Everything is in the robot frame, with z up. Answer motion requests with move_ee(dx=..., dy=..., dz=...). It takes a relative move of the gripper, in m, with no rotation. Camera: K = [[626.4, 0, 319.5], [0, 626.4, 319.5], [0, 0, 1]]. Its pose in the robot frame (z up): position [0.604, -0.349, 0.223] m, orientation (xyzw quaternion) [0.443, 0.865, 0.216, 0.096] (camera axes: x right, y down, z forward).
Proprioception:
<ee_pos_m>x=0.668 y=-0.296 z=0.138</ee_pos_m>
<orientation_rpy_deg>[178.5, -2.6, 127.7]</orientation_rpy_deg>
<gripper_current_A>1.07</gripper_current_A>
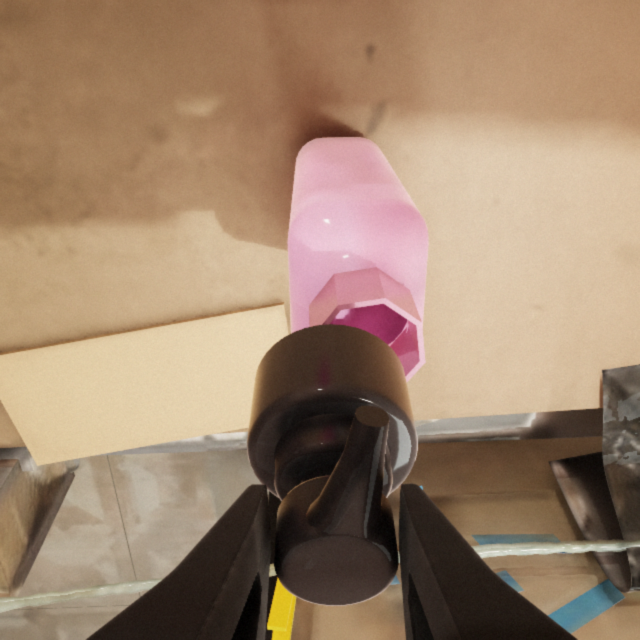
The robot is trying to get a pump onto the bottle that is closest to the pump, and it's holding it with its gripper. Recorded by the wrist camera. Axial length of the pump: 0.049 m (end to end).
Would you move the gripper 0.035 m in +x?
move_ee(dx=0.035, dy=0.000, dz=0.000)
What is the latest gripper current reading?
1.07 A
